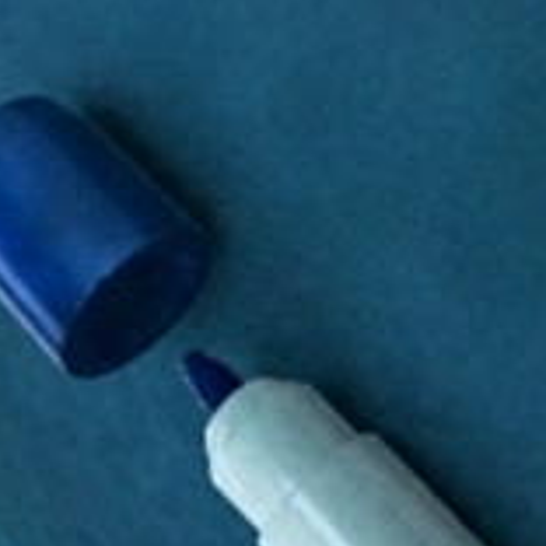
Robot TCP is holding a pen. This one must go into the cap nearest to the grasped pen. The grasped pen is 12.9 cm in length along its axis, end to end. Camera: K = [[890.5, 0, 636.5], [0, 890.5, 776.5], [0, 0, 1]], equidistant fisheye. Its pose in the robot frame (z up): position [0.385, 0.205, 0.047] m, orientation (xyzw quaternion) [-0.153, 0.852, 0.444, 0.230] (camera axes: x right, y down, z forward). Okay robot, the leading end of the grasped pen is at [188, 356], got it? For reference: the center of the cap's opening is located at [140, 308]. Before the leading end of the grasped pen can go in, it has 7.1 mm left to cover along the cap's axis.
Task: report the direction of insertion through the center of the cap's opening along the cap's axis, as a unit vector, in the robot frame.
[0.81, -0.58, 0.01]
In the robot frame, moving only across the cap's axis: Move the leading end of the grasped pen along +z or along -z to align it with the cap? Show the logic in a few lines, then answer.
Move right ≈ -0.2 mm, along [-0.27, -0.40, -0.88]
Move farther from the camera ≈ -2.3 mm, along [0.51, 0.71, -0.48]
z: -0.2 × -0.88 + -2.3 × -0.48 = 1.3 mm
Answer: +z
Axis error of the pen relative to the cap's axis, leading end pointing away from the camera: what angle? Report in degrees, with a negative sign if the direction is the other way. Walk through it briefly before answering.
If it were straight, the pen would be seen about 67° from end-on
It's seen about 66° from end-on
Its back end leans 67 - 66 = 1° closer to the camera, so its leading end points farther from the camera
Answer: +1
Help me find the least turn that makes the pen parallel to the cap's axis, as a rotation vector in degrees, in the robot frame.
[0, 0, -1]
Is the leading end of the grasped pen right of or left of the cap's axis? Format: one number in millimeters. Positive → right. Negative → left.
+0.2
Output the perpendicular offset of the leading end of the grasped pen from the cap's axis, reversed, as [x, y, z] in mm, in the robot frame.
[-1.1, -1.6, 1.3]
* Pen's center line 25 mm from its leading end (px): [350, 525]
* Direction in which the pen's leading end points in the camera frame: [-0.67, -0.69, -0.26]
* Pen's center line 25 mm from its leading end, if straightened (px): [349, 526]
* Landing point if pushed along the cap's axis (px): [148, 314]
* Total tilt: 1°
